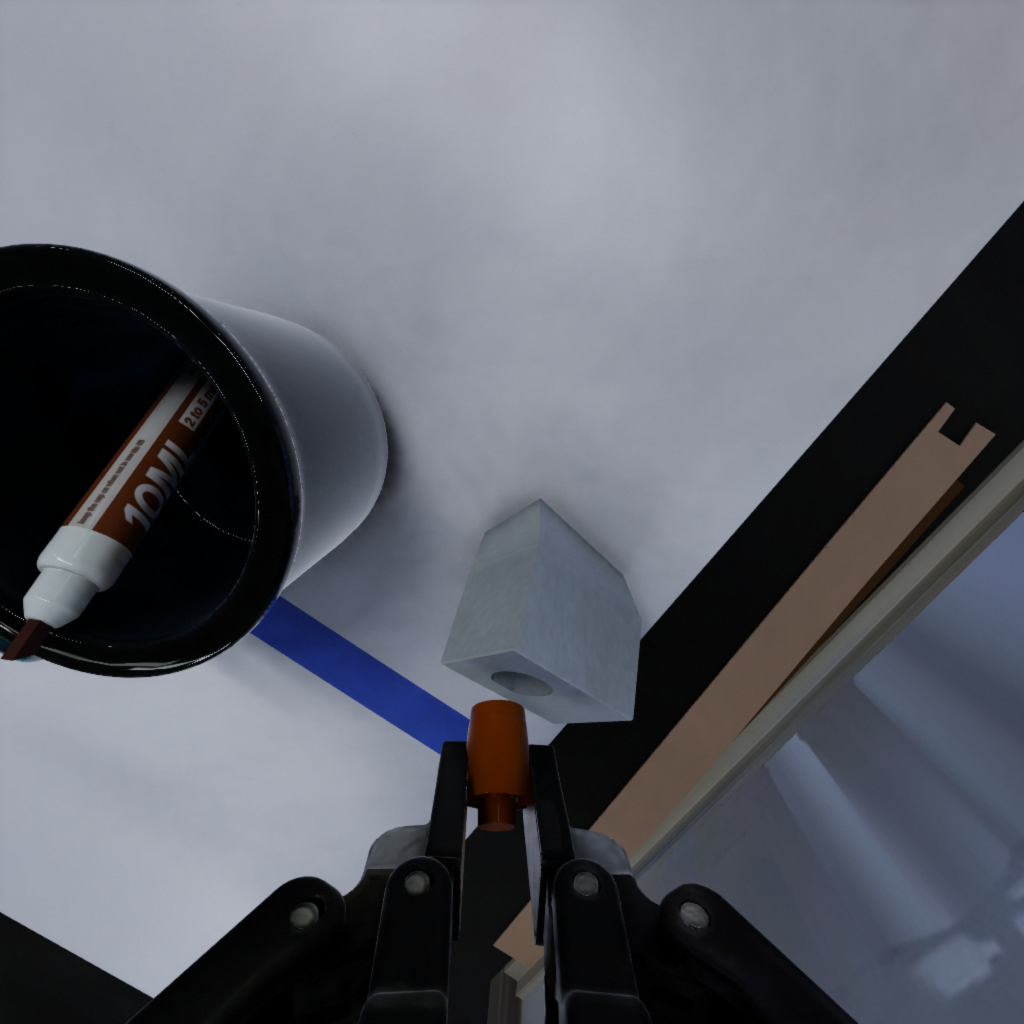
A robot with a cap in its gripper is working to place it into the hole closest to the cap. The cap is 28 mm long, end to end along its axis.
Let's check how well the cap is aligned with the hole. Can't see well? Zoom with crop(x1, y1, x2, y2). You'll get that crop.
crop(380, 640, 660, 920)
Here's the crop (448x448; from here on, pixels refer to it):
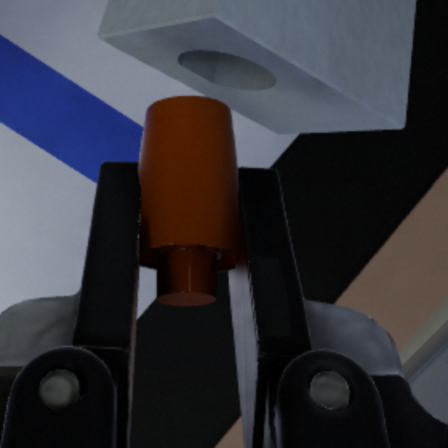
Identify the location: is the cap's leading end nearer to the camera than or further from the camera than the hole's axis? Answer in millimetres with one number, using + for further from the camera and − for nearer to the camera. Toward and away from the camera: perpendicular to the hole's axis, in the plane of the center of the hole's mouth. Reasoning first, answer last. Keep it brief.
Leading end at (188, 112), hole at (226, 71)
Gap along the axis ≈ 10.0 mm
Pushed straight in, it lands at (202, 56)
Its miss has a component of 7.8 px nearer to the camera
Scale that way ≈ 1.8 px/mm
Offset = 7.8 / 1.8 = 4.3 mm
Answer: -4.3
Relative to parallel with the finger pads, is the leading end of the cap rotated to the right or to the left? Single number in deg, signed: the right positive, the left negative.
-1
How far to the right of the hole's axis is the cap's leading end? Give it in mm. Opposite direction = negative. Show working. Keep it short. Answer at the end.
Leading end at (188, 112), hole at (226, 71)
Gap along the axis ≈ 10.0 mm
Pushed straight in, it lands at (202, 56)
Its miss has a component of 27.2 px to the left
Scale that way ≈ 5.51 px/mm
Offset = 27.2 / 5.51 = 4.9 mm
Answer: -4.9
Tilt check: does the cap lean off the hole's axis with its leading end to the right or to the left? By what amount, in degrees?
13° left
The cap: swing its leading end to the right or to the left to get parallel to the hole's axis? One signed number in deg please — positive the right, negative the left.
13
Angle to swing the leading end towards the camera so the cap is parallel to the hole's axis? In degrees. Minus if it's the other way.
7
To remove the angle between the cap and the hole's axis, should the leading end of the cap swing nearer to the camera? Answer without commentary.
Yes
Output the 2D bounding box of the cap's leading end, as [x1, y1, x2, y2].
[145, 94, 232, 128]
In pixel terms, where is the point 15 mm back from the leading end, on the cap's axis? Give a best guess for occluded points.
(187, 205)
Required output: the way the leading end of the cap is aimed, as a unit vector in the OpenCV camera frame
[-0.01, -0.74, 0.67]
